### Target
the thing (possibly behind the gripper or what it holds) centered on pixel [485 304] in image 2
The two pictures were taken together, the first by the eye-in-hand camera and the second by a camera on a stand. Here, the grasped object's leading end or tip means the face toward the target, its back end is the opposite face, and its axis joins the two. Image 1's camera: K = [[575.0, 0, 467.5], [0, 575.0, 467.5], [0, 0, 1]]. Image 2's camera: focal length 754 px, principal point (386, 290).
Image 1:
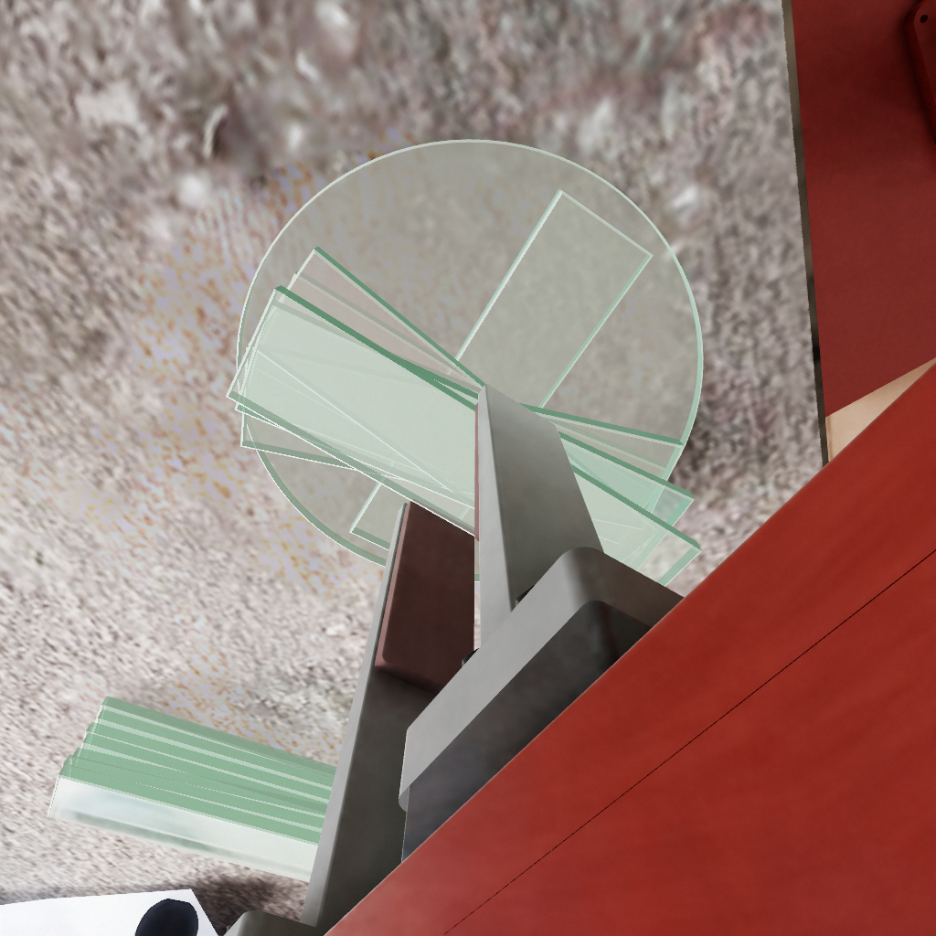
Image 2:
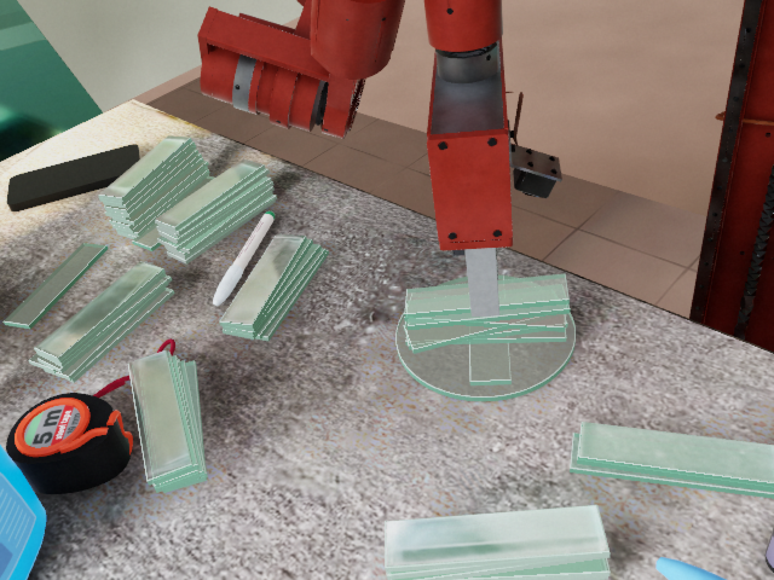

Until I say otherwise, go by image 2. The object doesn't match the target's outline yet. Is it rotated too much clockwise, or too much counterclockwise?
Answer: It's rotated too much clockwise.

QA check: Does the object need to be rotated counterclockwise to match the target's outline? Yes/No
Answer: Yes

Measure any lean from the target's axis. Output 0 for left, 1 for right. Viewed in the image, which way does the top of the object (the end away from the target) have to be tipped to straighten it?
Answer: 1

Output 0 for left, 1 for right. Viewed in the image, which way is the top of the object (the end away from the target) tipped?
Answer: 0

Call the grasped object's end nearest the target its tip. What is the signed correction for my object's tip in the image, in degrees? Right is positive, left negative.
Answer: -4°
